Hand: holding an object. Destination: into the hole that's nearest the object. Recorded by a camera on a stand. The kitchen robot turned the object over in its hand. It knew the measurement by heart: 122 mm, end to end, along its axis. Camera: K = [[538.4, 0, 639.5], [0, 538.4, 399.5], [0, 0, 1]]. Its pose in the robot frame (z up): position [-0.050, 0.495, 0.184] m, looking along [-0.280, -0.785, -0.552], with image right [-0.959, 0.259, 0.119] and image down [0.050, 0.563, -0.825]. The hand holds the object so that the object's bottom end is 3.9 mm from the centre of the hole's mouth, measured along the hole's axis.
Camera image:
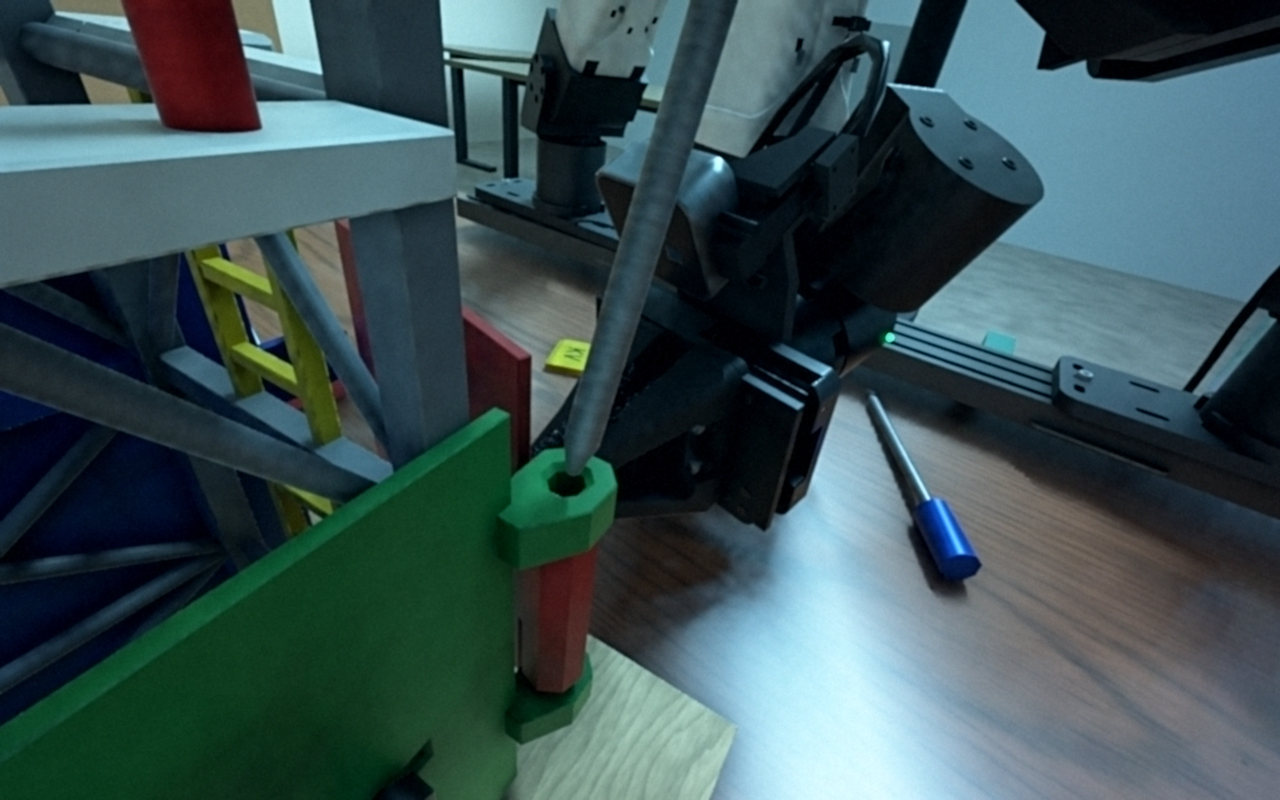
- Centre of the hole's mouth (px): (567, 478)
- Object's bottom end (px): (572, 473)
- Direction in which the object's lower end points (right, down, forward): [-0.30, 0.91, 0.30]
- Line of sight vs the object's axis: 63.2°
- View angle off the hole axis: 47.5°
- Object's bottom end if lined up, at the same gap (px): (568, 461)
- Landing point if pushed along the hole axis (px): (570, 490)
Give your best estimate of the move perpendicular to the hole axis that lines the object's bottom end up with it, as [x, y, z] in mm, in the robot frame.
[0.2, -3.1, 0.0]
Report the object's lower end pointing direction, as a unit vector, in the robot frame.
[0.25, 0.20, -0.95]
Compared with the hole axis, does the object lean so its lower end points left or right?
Left
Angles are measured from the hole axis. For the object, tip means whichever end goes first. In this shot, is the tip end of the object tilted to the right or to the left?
It's tilted to the left.
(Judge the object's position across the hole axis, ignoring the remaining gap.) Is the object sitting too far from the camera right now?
No
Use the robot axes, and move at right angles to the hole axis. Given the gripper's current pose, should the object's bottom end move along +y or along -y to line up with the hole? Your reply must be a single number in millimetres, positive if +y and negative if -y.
-3
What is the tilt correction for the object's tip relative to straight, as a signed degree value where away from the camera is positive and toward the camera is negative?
+14.4°
